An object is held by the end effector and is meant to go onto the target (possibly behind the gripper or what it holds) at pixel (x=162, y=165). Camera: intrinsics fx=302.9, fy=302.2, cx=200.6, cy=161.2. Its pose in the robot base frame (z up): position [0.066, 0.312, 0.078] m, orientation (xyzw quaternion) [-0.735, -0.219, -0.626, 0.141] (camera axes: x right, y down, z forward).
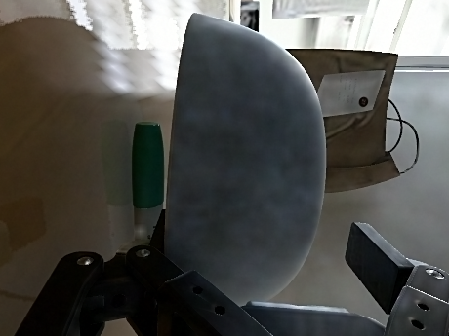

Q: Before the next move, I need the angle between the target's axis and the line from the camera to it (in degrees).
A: 73°
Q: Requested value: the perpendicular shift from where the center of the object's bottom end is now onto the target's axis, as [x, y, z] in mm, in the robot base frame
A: [0.1, 0.1, 0.0]
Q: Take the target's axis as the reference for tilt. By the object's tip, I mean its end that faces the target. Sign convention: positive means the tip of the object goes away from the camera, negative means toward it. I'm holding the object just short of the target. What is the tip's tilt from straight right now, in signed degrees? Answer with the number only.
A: -9
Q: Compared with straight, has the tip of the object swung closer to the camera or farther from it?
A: closer
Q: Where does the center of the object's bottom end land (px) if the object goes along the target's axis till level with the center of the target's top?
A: (162, 165)
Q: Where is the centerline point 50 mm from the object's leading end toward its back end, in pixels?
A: (265, 173)
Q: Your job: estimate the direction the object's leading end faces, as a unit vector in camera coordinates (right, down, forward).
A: [-1.00, -0.08, 0.02]
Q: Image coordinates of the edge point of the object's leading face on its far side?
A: (192, 167)
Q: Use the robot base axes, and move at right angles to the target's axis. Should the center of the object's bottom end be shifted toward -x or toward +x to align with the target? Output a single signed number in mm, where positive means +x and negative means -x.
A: +0.1
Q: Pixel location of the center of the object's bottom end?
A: (185, 167)
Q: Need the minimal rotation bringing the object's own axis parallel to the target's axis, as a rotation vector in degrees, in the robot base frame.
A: [4, -8, 0]
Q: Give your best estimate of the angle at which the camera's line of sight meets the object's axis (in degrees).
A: 86°
